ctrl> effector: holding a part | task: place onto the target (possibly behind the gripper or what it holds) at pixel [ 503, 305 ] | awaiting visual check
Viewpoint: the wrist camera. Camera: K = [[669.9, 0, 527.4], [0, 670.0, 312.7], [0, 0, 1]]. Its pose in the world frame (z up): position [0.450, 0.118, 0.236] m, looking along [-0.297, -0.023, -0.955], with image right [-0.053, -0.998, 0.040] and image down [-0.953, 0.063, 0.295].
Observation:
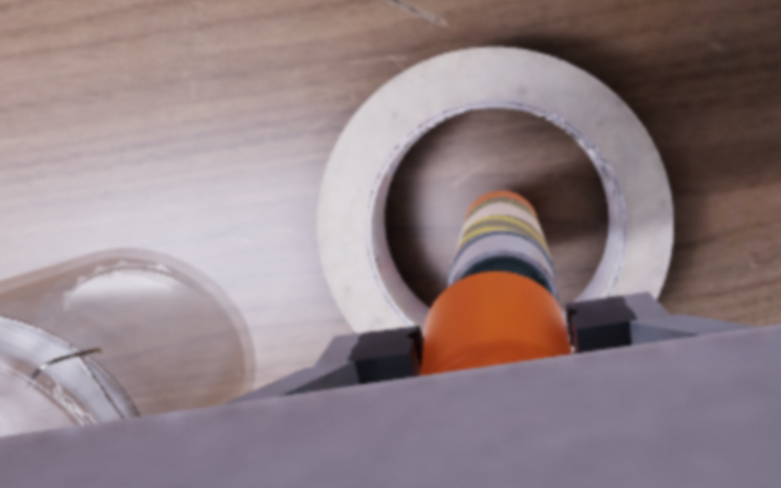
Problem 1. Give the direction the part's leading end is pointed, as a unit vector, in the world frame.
[0.21, 0.03, -0.98]
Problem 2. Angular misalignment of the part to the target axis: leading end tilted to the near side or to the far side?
near side
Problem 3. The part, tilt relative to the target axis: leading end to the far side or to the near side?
near side
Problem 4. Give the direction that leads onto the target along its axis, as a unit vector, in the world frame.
[0.00, 0.00, -1.00]
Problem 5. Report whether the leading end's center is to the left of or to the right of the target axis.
left
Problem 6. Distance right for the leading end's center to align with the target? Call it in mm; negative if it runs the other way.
2
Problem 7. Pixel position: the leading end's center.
(495, 334)
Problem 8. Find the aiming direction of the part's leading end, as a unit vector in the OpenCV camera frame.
[-0.08, -0.49, 0.87]
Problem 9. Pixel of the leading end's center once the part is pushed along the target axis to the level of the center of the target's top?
(495, 306)
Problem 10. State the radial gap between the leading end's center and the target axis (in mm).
2
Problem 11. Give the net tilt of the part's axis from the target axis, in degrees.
12
